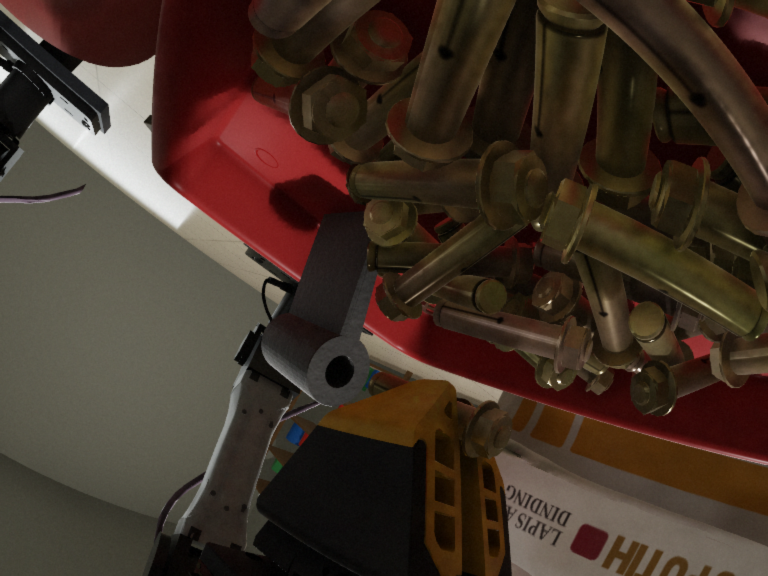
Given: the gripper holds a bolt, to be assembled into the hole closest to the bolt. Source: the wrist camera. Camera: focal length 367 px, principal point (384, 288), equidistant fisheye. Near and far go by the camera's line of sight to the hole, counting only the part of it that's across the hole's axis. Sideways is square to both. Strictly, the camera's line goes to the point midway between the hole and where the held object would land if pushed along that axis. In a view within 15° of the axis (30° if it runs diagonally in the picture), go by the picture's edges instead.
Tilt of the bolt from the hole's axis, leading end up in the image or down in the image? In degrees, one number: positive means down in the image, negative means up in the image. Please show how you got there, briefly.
Leading end at (378, 384)
50 mm back along its center line: (478, 427)
If it were straight, that would be at (477, 432)
The difference has a component of 4.6 px up in the image
At about 3.18 px/mm, that's 4.6 / 3.18 = 1.4 mm
Its rear end leans asin(1.4 / 50) = 2° that way, so its leading end points down in the image
=> +2
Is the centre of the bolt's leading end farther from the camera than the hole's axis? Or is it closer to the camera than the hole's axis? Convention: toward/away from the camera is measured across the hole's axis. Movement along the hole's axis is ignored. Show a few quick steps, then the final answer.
Leading end at (378, 384), hole at (340, 371)
Gap along the axis ≈ 20.4 mm
Pushed straight in, it lands at (349, 369)
Its miss has a component of 7.1 px farther from the camera
Scale that way ≈ 1.77 px/mm
Offset = 7.1 / 1.77 = 4.0 mm
=> Farther
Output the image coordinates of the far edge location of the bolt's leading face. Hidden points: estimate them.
(386, 388)
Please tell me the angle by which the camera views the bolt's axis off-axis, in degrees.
43
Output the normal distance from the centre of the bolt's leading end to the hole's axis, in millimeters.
5.0
